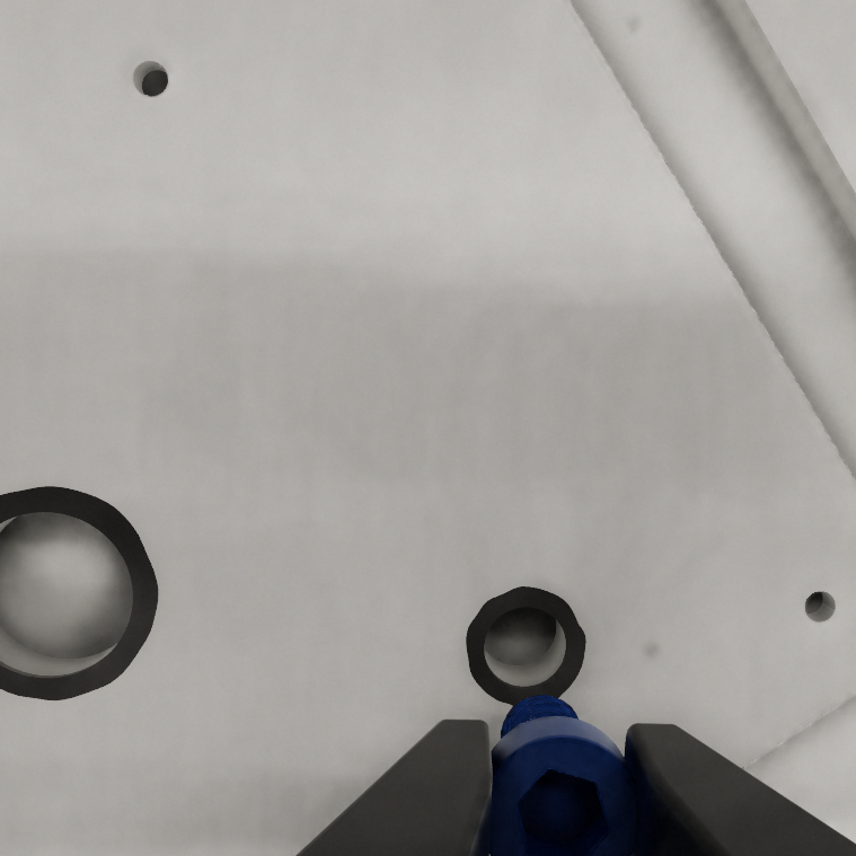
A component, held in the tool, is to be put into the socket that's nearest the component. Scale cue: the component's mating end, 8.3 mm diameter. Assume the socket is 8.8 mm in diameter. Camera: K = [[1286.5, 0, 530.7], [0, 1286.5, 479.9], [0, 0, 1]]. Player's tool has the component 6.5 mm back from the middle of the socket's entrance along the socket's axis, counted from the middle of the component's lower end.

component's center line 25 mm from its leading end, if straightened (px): (572, 826)
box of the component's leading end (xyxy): [500, 693, 581, 774]
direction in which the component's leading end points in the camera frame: [-0.06, -0.03, 1.00]
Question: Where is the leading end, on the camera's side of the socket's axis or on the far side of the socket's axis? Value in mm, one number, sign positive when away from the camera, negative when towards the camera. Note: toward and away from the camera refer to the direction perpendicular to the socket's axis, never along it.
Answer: +7
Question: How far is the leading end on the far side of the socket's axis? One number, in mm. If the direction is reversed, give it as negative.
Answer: +7
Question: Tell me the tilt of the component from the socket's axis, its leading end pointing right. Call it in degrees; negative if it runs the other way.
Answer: +1
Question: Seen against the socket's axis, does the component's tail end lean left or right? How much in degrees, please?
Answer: left, 1°
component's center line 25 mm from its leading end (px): (561, 802)
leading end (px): (541, 733)
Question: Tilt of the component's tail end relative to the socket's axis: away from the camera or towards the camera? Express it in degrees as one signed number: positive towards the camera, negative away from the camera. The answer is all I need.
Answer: +5
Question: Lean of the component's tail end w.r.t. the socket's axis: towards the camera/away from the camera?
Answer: towards
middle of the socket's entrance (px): (525, 648)
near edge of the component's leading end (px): (527, 695)
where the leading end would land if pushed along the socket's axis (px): (534, 715)
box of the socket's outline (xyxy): [484, 607, 566, 688]
